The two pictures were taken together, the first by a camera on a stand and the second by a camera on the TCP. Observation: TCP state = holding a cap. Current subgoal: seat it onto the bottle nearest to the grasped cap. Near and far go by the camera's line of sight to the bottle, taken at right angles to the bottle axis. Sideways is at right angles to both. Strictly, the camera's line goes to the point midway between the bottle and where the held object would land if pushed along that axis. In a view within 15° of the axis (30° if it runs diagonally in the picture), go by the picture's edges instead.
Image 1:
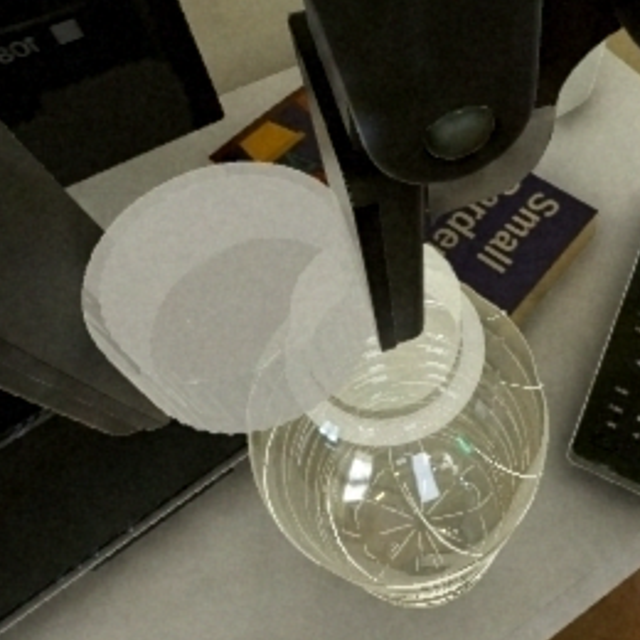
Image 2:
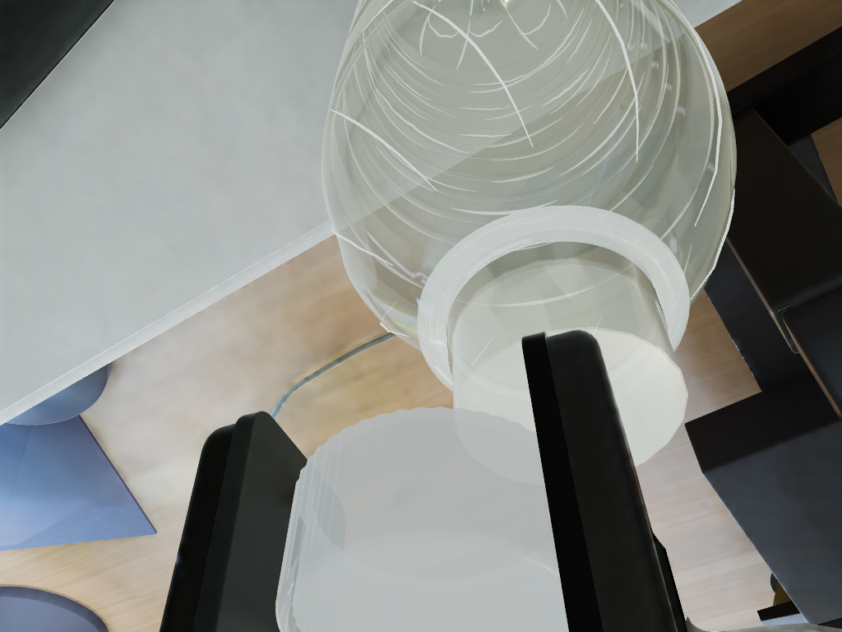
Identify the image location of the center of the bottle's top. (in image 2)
(569, 415)
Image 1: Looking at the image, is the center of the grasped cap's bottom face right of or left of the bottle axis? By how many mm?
left, 15 mm
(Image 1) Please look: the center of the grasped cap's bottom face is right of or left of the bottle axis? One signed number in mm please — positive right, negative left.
-15
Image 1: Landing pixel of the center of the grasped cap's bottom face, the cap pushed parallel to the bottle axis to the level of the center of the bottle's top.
(270, 343)
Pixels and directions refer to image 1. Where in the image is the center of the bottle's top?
(375, 300)
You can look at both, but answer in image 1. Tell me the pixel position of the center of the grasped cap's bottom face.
(256, 319)
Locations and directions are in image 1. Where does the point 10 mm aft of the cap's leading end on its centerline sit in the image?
(230, 273)
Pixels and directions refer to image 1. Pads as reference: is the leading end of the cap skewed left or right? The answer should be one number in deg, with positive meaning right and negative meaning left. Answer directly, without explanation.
0
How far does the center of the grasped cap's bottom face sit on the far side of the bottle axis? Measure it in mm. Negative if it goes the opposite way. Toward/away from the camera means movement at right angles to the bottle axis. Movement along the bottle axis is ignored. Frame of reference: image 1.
0
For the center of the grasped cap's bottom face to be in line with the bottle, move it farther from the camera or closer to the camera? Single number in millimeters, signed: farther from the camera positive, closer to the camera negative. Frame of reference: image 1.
0
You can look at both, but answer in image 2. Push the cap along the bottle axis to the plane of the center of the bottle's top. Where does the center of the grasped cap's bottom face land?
(436, 455)
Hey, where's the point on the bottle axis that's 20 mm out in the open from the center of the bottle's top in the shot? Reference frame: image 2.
(605, 596)
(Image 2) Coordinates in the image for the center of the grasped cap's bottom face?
(437, 507)
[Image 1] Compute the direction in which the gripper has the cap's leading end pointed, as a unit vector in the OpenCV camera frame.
[0.03, 0.55, 0.83]
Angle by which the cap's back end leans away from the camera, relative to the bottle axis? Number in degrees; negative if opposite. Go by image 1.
+2
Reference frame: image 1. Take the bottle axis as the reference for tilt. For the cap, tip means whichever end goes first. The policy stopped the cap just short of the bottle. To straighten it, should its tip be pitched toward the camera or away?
Its tip should be pitched away from the camera.
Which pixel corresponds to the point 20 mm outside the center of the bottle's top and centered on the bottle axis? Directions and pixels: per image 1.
(357, 211)
